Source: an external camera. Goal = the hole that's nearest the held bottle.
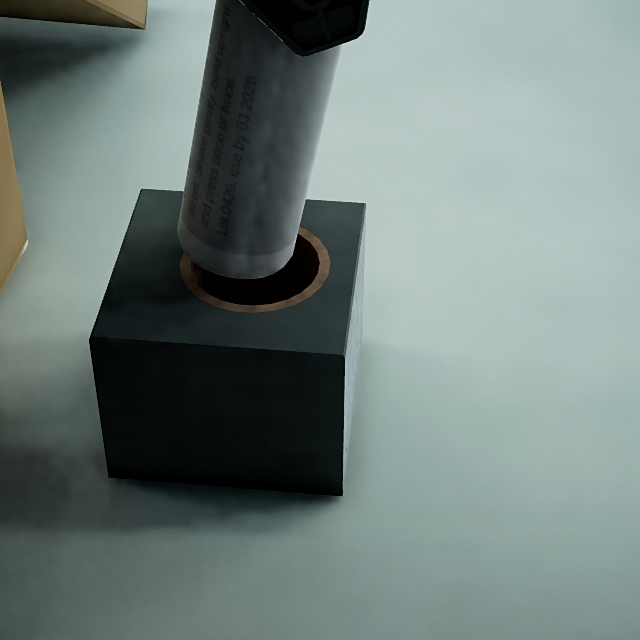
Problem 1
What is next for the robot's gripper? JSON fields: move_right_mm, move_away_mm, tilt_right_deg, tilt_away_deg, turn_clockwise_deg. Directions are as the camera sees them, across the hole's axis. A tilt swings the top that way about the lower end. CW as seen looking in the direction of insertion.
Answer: {"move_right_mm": 4.6, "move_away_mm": -3.9, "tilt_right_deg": -11, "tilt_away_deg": -1, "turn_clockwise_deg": 0}
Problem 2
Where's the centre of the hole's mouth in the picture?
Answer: (255, 263)
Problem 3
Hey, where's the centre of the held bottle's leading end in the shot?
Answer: (234, 246)
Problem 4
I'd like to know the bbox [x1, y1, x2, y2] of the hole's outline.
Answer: [190, 224, 319, 305]
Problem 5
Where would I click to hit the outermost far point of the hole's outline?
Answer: (253, 224)
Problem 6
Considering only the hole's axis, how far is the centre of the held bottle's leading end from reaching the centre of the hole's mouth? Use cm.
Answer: 0.22 cm
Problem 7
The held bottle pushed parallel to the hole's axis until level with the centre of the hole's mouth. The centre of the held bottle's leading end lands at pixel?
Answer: (234, 253)
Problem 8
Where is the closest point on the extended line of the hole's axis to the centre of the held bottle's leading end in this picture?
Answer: (254, 256)
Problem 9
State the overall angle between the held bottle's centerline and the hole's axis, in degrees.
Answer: 11.4°
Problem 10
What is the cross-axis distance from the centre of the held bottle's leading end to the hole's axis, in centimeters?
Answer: 0.61 cm
